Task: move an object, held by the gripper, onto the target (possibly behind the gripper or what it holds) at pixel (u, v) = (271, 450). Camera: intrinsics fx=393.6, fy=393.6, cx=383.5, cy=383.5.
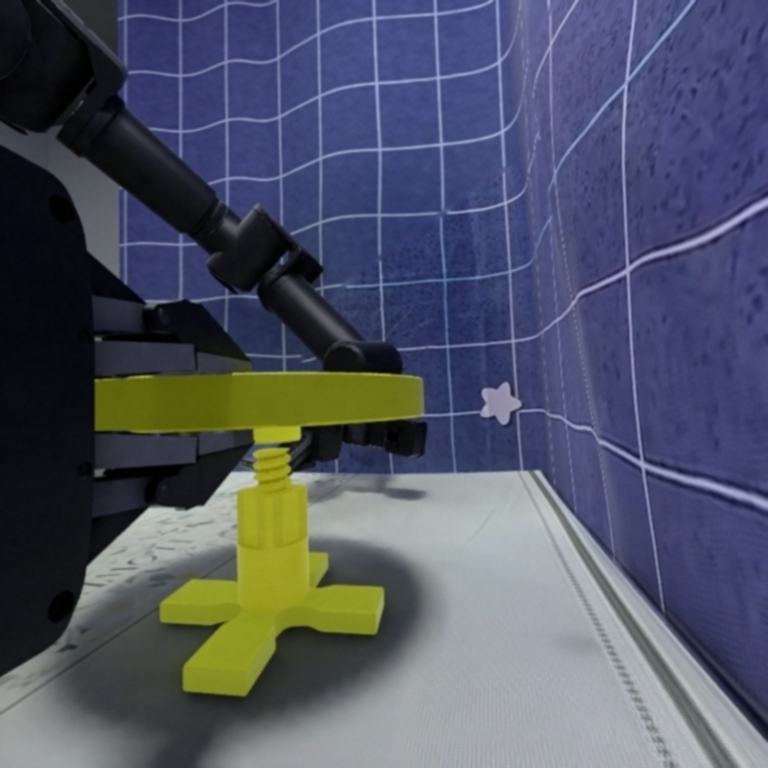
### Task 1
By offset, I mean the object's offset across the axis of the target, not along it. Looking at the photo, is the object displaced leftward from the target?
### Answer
Yes
